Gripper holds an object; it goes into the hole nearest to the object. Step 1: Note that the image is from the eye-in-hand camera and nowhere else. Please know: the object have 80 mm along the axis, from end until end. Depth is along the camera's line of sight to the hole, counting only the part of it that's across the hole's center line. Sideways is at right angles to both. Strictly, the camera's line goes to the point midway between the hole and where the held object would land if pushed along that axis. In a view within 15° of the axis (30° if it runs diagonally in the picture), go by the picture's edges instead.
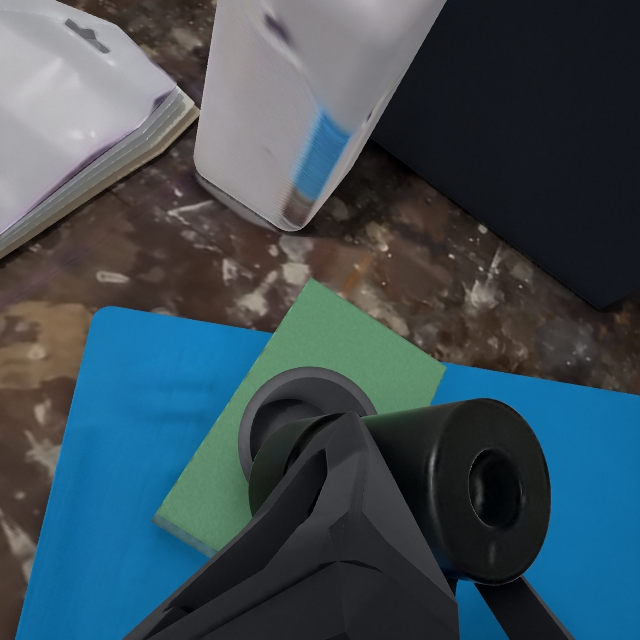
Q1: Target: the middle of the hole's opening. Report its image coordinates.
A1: (313, 440)
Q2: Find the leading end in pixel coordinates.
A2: (306, 486)
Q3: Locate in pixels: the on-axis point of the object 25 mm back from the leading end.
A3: (350, 486)
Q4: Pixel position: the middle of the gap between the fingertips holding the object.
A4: (394, 475)
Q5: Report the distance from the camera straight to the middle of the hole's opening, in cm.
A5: 20.4 cm
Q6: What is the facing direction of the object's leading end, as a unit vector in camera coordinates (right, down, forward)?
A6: [-0.54, 0.23, 0.81]
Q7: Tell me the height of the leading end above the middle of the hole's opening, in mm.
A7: 6.0
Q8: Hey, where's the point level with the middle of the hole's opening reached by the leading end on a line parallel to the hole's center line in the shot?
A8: (301, 488)
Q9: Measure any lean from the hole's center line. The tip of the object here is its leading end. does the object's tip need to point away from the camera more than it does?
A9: yes
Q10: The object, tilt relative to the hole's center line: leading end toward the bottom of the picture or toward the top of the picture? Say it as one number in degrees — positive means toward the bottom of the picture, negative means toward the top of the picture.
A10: -12
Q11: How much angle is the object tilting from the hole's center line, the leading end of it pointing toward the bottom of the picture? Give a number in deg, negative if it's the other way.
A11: -12
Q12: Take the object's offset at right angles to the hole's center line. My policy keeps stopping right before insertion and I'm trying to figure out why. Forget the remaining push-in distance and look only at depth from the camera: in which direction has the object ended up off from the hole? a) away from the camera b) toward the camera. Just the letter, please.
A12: b
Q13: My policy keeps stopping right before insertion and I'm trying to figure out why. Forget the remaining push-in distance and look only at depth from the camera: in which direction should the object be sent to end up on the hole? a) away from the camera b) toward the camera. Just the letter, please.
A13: a
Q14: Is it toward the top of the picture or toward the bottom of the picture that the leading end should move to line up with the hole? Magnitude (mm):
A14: 12.5 mm up
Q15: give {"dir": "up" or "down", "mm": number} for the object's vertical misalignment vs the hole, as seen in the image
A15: {"dir": "down", "mm": 12.5}
